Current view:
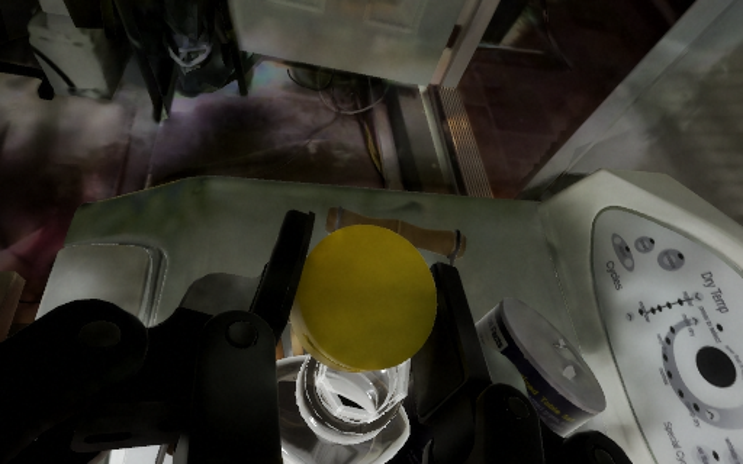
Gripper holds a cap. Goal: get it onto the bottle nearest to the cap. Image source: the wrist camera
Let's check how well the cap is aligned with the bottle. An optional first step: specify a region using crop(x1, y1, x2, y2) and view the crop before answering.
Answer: crop(240, 174, 530, 464)
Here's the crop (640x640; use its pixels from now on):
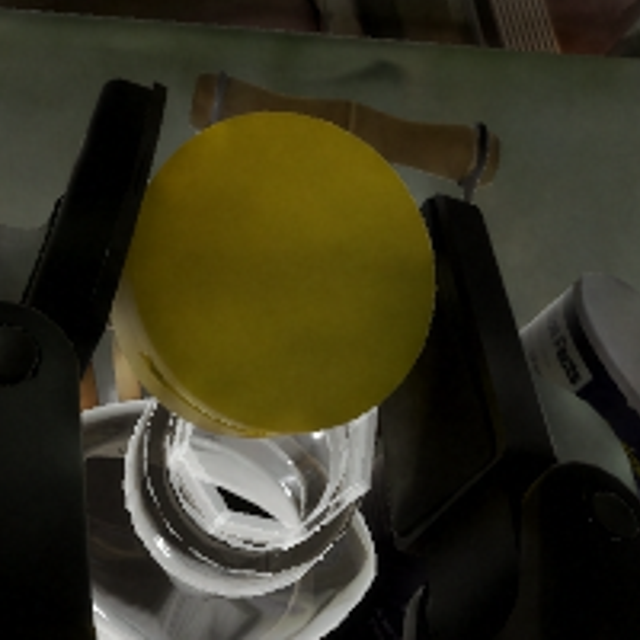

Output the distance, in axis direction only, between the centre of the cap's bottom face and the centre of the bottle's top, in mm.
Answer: 24.5 mm

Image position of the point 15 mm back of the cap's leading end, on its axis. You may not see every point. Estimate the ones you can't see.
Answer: x=291, y=264

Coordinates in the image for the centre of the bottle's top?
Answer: x=281, y=425

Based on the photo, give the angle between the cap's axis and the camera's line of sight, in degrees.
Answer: 19 degrees

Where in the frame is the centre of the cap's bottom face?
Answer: x=250, y=287

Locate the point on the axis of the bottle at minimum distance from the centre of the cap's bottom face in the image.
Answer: x=328, y=378

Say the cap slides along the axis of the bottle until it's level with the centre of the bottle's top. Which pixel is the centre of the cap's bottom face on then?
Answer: x=217, y=348

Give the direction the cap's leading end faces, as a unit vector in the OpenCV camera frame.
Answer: [-0.33, 0.32, 0.89]

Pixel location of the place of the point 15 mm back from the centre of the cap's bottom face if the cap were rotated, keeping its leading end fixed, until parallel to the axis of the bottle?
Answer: x=278, y=237

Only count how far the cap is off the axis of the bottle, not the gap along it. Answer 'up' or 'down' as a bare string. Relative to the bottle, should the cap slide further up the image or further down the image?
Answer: down

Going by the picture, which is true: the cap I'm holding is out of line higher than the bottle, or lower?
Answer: higher

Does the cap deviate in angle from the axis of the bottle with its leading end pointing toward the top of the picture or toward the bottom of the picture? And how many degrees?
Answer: Up, 11 degrees

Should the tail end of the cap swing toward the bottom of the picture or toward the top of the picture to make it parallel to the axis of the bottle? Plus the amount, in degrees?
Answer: Up, 11 degrees
